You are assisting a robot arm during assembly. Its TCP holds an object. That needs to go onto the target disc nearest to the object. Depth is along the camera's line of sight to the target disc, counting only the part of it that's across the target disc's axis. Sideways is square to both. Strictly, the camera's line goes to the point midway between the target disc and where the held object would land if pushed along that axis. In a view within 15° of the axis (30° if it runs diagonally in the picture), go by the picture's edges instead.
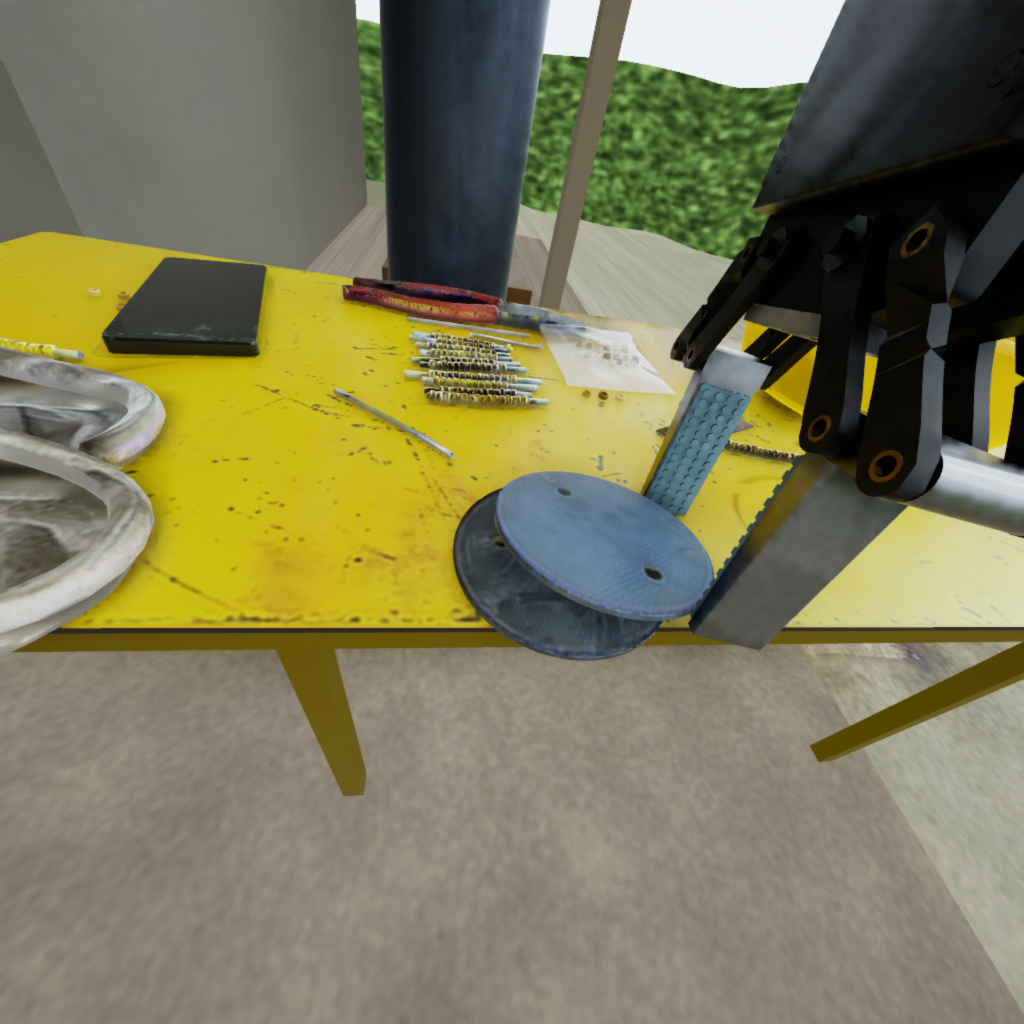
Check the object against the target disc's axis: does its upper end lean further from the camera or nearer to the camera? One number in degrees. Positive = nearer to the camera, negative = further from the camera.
-10
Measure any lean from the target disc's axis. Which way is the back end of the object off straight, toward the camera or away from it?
Away from the camera, by 10°.
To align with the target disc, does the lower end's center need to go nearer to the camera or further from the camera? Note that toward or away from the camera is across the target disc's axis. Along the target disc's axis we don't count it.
Nearer
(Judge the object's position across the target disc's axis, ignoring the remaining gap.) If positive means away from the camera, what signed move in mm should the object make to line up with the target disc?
-10 mm
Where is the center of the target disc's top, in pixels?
(563, 553)
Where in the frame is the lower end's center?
(601, 532)
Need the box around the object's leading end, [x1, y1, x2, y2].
[493, 475, 711, 620]
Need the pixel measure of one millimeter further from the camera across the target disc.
1.8
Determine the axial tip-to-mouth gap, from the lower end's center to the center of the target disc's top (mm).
9 mm
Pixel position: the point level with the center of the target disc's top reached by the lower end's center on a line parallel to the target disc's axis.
(594, 548)
